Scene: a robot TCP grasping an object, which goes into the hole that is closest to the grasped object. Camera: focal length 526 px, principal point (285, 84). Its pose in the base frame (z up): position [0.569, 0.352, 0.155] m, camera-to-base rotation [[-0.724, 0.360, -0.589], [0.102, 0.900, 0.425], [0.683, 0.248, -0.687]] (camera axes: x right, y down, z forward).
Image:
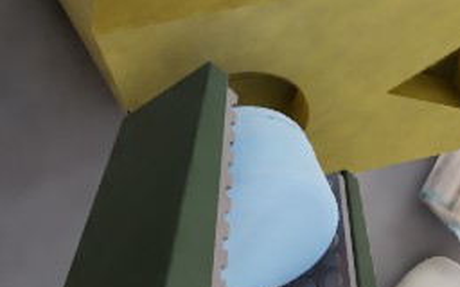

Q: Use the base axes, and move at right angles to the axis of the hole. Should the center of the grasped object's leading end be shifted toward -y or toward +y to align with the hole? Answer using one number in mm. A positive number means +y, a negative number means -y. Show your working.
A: Move to the right ≈ 3.0 mm, along [-0.83, -0.01, 0.55]
Move further from the camera ≈ 5.3 mm, along [-0.19, 0.94, -0.27]
y: 3.0 × -0.01 + 5.3 × 0.94 = 5.0 mm
Answer: 5.0
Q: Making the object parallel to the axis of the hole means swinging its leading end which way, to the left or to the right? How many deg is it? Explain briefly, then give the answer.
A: Leading end at (235, 170)
10 mm back along its center line: (246, 205)
If it were straight, that would be at (242, 212)
The difference has a component of 4.8 px to the right
At about 5.39 px/mm, that's 4.8 / 5.39 = 0.9 mm
Its rear end leans asin(0.9 / 10) = 5° that way, so its leading end points to the left
Answer: 5 degrees right
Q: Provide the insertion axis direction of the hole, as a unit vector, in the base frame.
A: [-0.52, -0.33, -0.79]
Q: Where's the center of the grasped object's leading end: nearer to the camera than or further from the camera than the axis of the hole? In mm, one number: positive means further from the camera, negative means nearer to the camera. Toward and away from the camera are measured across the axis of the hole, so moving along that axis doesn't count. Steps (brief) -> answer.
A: Leading end at (235, 170), hole at (241, 123)
Gap along the axis ≈ 16.9 mm
Pushed straight in, it lands at (225, 110)
Its miss has a component of 15.9 px nearer to the camera
Scale that way ≈ 2.98 px/mm
Offset = 15.9 / 2.98 = 5.3 mm
Answer: -5.3
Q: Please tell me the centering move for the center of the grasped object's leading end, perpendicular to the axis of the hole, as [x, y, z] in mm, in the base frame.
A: [-3.6, 5.0, 0.2]
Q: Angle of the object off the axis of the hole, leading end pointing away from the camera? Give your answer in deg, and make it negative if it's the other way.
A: 11
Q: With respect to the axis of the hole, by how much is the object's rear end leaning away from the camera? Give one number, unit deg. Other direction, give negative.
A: -11
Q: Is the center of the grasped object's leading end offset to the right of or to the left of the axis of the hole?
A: Left
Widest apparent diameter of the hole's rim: 139 px
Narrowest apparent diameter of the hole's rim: 93 px
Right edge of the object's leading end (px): (309, 151)
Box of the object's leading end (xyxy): [155, 105, 309, 226]
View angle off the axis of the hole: 48 degrees
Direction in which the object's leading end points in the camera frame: [-0.27, -0.52, 0.81]
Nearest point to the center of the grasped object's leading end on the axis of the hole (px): (252, 182)
